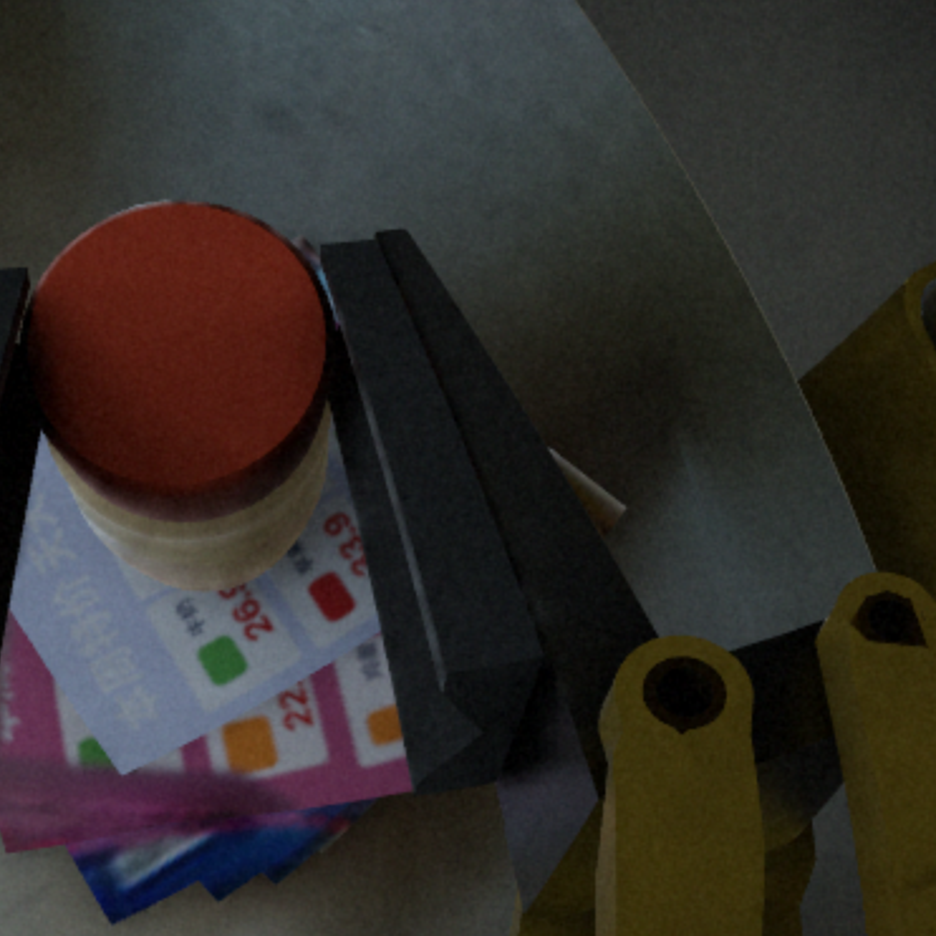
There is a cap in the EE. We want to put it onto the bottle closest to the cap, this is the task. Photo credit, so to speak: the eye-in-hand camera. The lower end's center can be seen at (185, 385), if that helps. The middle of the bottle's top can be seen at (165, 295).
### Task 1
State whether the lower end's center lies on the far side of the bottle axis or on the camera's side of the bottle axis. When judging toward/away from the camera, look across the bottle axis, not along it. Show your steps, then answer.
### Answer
Lower end at (185, 385), bottle at (165, 295)
Gap along the axis ≈ 5.6 mm
Pushed straight on, it lands at (187, 398)
Its miss has a component of 106.1 px towards the camera
Scale that way ≈ 5.9 px/mm
Offset = 106.1 / 5.9 = 18.0 mm
Final answer: camera's side
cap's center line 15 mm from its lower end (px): (177, 350)
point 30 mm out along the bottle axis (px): (144, 189)
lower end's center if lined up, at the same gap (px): (162, 278)
